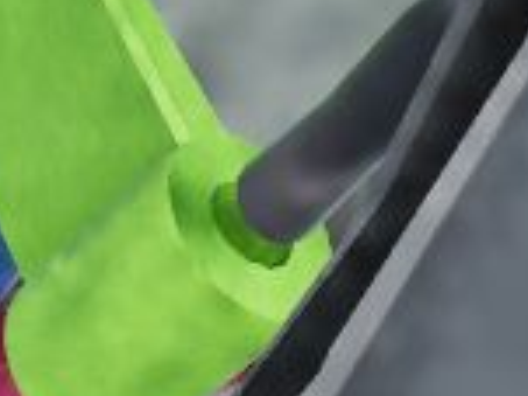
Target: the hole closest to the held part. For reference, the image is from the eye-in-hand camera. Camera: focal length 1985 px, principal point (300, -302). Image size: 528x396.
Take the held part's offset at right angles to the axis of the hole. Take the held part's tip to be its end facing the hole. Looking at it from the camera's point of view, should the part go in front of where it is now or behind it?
behind
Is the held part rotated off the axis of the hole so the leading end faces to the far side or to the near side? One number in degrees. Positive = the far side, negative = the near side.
15.3
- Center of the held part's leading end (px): (276, 200)
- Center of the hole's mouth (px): (251, 224)
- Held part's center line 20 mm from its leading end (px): (404, 93)
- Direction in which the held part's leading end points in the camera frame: [-0.49, 0.56, 0.67]
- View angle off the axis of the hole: 52.1°
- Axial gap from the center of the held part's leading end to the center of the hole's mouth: 9.2 mm
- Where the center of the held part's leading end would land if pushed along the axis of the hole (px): (207, 257)
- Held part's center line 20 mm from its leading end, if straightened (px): (438, 64)
